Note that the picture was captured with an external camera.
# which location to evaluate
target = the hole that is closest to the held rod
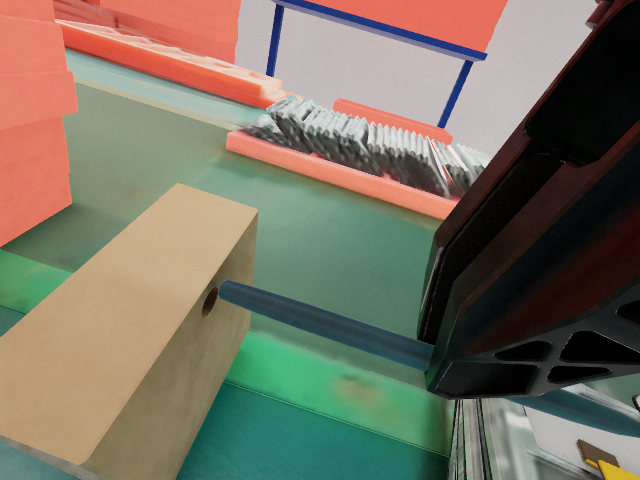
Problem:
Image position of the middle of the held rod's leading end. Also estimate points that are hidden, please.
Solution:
(220, 287)
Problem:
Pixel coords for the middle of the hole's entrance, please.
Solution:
(210, 302)
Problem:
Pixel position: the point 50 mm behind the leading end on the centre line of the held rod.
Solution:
(409, 351)
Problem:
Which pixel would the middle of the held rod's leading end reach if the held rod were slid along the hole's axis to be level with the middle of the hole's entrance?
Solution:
(211, 284)
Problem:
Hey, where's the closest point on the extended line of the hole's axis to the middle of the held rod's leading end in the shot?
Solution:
(219, 305)
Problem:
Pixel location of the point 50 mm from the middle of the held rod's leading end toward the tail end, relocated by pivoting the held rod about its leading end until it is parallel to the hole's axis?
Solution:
(411, 353)
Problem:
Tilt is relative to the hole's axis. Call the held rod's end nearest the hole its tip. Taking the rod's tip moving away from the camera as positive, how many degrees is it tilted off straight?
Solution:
-2°
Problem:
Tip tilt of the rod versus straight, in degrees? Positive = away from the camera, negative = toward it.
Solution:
-2°
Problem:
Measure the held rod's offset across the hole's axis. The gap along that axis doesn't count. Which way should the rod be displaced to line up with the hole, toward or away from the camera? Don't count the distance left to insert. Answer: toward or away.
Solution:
away
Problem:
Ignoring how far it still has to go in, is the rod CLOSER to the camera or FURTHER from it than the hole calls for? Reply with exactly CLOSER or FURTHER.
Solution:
CLOSER
